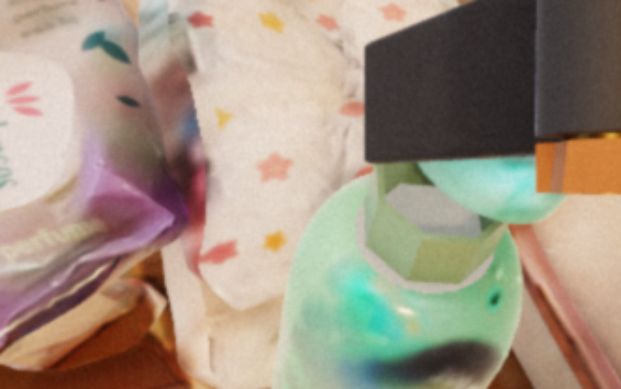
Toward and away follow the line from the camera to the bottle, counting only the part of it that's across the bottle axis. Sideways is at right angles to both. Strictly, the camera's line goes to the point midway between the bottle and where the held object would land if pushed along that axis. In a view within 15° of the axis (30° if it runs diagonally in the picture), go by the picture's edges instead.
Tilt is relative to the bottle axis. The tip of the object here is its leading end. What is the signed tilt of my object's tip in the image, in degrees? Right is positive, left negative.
-11°
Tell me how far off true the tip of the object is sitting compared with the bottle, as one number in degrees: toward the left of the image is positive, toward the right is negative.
11°
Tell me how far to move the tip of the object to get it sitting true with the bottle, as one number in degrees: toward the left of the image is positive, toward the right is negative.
-11°
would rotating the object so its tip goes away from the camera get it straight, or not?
yes
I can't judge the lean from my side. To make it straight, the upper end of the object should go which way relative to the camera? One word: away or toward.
toward
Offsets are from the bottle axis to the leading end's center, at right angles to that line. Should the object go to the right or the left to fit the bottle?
It should go to the left.
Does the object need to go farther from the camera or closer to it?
Closer to the camera, by 6.4 mm.
